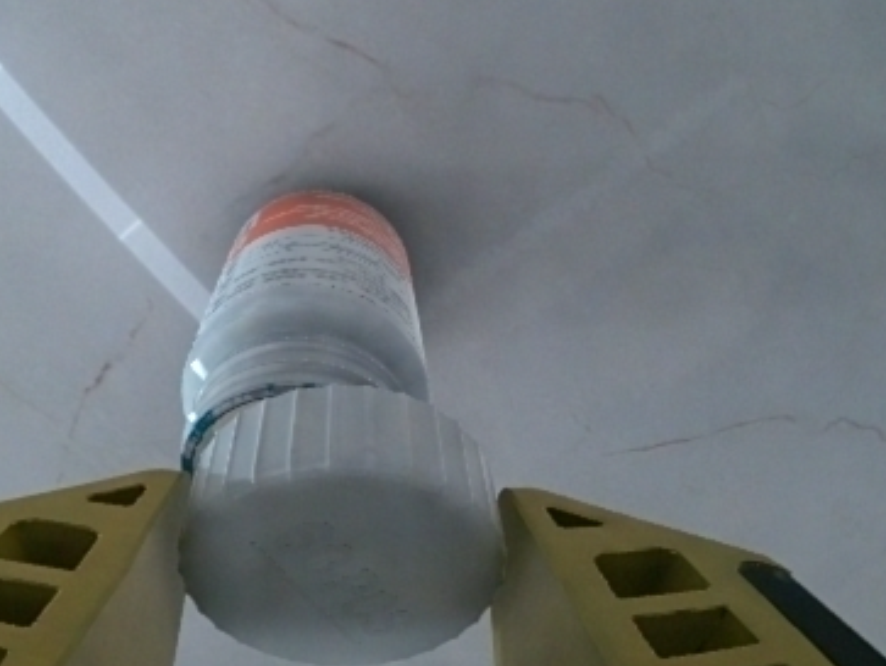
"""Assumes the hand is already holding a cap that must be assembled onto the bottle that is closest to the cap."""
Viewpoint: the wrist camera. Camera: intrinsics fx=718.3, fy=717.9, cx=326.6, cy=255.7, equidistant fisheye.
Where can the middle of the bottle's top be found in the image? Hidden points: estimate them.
x=296, y=483
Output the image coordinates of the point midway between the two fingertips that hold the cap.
x=343, y=502
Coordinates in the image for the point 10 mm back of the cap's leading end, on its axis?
x=342, y=555
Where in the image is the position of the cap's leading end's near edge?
x=355, y=382
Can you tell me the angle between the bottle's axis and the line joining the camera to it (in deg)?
41
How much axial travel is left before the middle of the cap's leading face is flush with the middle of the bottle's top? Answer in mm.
6.9 mm
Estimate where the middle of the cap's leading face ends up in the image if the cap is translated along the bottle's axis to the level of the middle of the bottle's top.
x=344, y=471
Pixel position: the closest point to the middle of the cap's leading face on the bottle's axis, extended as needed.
x=293, y=514
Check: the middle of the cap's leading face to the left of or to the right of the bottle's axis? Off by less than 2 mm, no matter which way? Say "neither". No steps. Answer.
right
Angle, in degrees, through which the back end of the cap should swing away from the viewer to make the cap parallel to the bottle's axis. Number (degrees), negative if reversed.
-2
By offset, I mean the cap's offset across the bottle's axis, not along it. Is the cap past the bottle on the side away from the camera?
No
